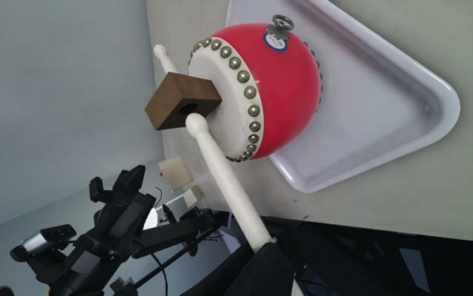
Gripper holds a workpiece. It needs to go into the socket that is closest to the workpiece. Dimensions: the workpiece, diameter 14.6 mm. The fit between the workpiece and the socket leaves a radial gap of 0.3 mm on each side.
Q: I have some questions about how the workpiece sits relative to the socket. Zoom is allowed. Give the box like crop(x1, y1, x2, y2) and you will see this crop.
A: crop(140, 80, 250, 190)
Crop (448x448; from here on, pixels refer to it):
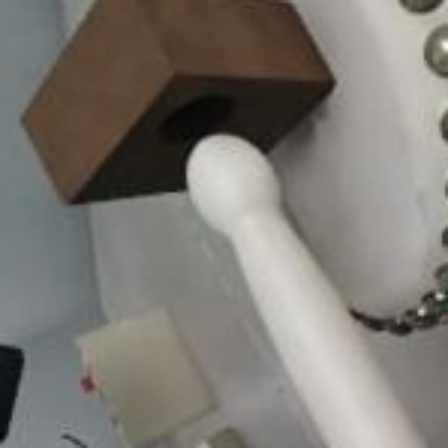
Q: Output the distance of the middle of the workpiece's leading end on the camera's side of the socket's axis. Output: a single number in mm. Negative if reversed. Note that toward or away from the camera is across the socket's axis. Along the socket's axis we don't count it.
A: 5.0
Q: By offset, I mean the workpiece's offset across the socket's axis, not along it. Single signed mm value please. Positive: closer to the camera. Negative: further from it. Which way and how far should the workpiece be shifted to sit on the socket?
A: -5.0
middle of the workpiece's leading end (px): [208, 140]
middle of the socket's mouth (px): [197, 119]
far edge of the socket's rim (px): [205, 134]
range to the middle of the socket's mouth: 12.9 cm
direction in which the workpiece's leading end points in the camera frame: [-0.49, -0.86, 0.11]
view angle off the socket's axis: 65°
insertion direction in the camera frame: [-0.49, -0.87, 0.09]
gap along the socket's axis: 6.5 mm
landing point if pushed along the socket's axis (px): [191, 109]
